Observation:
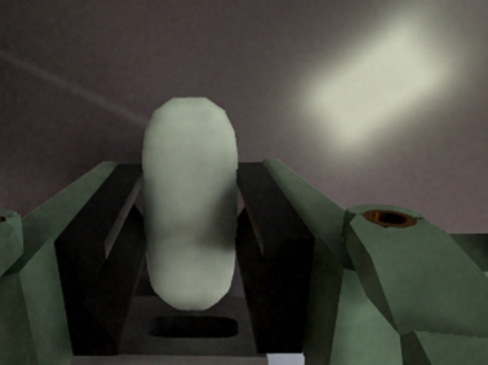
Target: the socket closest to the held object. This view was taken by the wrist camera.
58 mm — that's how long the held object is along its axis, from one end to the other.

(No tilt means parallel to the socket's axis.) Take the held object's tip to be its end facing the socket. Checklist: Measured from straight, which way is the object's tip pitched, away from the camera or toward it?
The tip is pitched 6° away from the camera.
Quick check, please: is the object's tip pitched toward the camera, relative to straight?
No
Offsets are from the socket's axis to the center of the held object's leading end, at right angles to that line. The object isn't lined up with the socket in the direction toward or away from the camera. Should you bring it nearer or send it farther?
Nearer
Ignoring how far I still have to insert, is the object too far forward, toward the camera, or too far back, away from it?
It's too far back.
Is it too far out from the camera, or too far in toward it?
Too far out from the camera, 5.2 mm.
